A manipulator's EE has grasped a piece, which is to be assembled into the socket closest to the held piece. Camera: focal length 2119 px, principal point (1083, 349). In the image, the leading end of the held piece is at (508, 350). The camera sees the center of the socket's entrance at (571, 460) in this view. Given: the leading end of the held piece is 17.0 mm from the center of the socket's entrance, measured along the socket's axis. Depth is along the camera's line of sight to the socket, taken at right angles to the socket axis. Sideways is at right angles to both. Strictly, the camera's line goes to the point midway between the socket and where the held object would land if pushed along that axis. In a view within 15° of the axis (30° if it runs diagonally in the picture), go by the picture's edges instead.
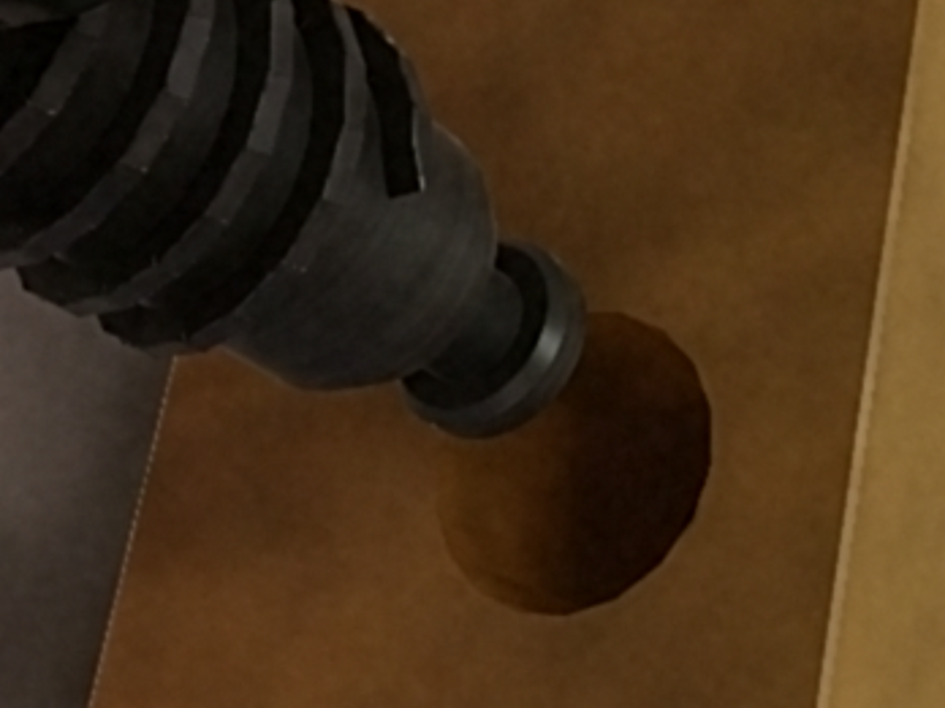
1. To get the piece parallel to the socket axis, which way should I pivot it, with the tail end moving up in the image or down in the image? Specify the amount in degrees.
down, 3°
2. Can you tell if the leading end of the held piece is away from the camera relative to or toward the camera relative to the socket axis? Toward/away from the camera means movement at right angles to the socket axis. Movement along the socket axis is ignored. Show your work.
Leading end at (508, 350), socket at (571, 460)
Gap along the axis ≈ 17.0 mm
Pushed straight in, it lands at (652, 429)
Its miss has a component of 56.9 px toward the camera
Scale that way ≈ 12.46 px/mm
Offset = 56.9 / 12.46 = 4.6 mm
So: toward
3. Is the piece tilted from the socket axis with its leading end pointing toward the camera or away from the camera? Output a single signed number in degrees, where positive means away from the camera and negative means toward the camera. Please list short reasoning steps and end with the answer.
If it were straight, the piece would be seen about 39° from end-on
It's seen about 45° from end-on
Its tail end leans 45 - 39 = 6° away from the camera, so its leading end points toward the camera
So: -6
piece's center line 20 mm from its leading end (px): (272, 194)
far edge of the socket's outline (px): (459, 401)
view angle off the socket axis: 36°
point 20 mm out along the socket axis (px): (386, 369)
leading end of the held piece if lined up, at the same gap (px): (417, 385)
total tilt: 7°
